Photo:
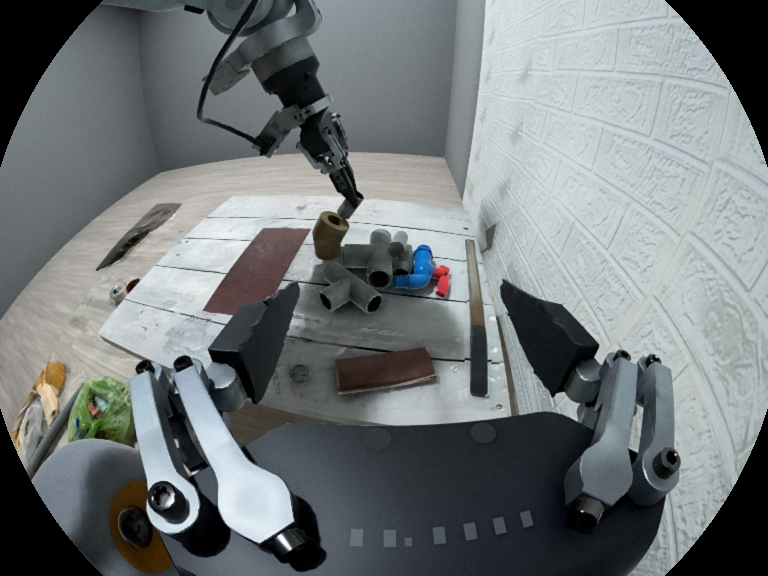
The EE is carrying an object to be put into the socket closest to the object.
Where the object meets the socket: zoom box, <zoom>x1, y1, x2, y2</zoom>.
<zoom>300, 170, 400, 270</zoom>
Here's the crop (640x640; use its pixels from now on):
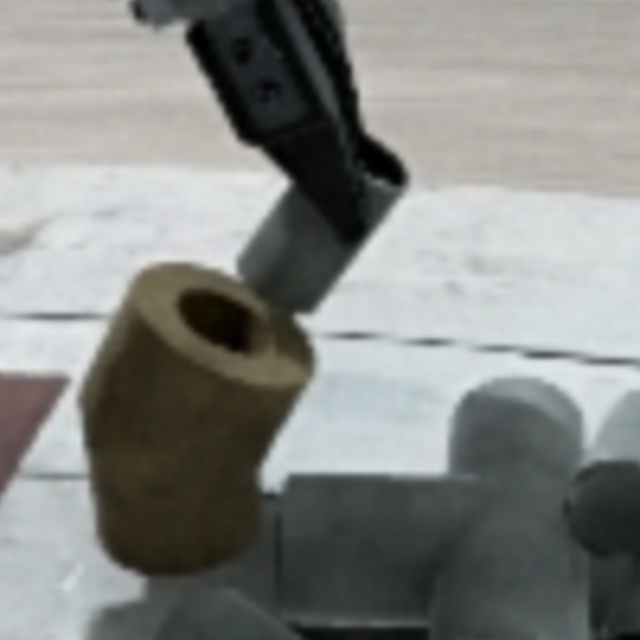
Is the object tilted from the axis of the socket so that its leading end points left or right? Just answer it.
Left
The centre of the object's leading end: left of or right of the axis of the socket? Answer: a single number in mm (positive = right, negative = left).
5.8
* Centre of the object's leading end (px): [276, 284]
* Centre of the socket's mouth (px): [226, 322]
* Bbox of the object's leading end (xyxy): [234, 252, 317, 317]
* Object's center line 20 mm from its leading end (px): [324, 218]
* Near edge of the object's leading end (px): [265, 304]
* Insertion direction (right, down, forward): [-0.51, 0.66, 0.55]
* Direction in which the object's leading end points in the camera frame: [-0.59, 0.59, 0.55]
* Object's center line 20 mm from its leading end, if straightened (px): [317, 212]
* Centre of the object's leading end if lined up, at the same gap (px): [241, 294]
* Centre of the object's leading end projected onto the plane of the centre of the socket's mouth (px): [261, 311]
